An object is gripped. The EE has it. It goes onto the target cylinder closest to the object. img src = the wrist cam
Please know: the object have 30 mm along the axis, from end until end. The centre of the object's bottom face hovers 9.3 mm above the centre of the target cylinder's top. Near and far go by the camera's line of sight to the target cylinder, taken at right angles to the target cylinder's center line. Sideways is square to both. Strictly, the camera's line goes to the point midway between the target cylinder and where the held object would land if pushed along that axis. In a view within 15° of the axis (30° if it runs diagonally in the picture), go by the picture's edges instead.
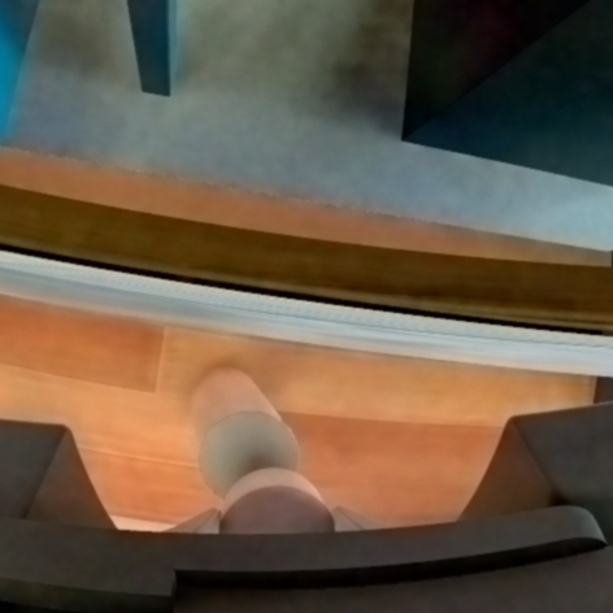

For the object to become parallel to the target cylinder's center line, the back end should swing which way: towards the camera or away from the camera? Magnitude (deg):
away, 11°

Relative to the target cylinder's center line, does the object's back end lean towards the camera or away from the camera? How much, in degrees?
towards, 11°

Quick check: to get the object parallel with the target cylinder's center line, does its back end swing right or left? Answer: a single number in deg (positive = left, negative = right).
-3

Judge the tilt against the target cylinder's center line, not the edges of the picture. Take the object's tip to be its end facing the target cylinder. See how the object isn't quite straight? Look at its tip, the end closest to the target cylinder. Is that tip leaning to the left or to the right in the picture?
Right

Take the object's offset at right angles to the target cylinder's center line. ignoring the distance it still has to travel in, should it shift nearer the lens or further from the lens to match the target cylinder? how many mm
nearer the lens, 15.8 mm

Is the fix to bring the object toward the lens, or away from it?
Toward the lens, 15.8 mm.

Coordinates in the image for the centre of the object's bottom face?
[273, 516]

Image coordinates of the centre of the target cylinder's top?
[249, 459]

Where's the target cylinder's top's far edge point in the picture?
[267, 502]

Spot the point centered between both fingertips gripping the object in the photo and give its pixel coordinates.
[271, 521]

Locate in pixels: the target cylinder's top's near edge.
[231, 414]

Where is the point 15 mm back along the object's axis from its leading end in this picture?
[275, 528]

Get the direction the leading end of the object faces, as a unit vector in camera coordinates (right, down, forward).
[-0.04, 0.31, 0.95]

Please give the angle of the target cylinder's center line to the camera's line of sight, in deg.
18°

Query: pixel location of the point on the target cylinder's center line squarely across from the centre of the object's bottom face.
[253, 468]

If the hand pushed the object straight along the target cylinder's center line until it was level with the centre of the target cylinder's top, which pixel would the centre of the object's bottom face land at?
[268, 505]
